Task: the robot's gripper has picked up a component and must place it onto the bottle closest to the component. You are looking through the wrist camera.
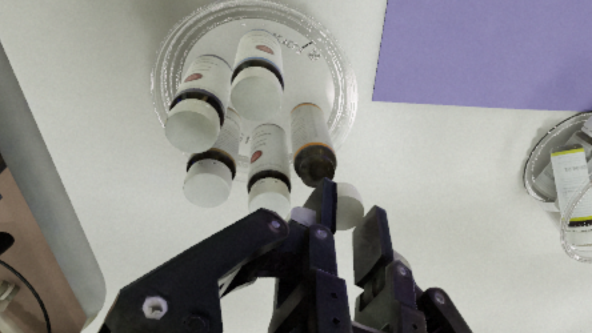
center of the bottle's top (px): [317, 174]
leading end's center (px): [340, 198]
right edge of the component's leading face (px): [359, 194]
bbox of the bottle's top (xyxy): [300, 159, 334, 188]
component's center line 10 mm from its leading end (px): [342, 210]
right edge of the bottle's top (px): [334, 170]
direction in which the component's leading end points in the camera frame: [-0.19, -0.50, 0.85]
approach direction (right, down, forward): [-0.22, -0.56, 0.80]
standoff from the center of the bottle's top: 14 mm
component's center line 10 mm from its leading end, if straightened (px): [343, 211]
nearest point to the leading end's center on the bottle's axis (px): [320, 190]
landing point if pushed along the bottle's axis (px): [336, 183]
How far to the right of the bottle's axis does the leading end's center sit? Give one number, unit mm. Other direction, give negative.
9
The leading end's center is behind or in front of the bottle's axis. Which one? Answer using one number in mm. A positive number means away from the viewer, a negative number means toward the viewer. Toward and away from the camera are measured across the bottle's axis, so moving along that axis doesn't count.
8
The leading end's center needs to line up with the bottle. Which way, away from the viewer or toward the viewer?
toward
